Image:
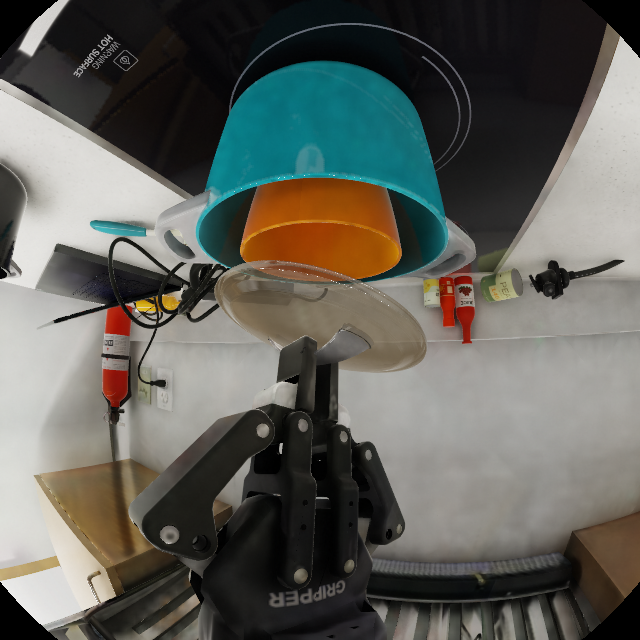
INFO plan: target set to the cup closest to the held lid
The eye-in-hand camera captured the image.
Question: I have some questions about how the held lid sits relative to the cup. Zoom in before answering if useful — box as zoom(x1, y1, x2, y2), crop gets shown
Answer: zoom(90, 50, 460, 420)
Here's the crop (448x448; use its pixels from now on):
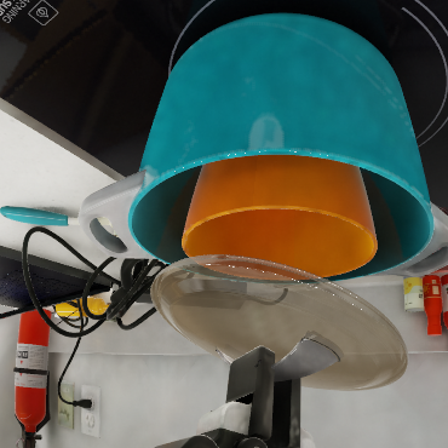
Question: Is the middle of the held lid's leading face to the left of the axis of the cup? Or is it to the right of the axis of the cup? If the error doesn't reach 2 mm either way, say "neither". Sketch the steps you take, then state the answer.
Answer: Leading end at [276, 334], cup at [279, 253]
Gap along the axis ≈ 30.4 mm
Pushed straight on, it lands at [278, 267]
Its miss has a component of 0.9 px to the left
Scale that way ≈ 2.35 px/mm
Offset = 0.9 / 2.35 = 0.4 mm
Answer: neither
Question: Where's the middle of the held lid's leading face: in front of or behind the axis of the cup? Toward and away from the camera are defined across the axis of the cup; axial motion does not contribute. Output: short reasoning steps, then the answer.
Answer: Leading end at [276, 334], cup at [279, 253]
Gap along the axis ≈ 30.4 mm
Pushed straight on, it lands at [278, 267]
Its miss has a component of 14.1 px away from the viewer
Scale that way ≈ 0.78 px/mm
Offset = 14.1 / 0.78 = 18.1 mm
Answer: Behind
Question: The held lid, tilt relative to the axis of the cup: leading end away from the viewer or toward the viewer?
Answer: Away
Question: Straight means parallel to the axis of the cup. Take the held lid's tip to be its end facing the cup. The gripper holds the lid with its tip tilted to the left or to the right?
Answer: The tip is tilted to the right.
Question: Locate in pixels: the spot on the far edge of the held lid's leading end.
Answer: [269, 368]
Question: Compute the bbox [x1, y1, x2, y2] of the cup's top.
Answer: [181, 207, 377, 280]
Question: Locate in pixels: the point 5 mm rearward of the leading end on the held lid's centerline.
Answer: [273, 344]
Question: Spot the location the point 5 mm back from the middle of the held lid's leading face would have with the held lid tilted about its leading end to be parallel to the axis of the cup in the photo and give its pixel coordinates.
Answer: [276, 345]
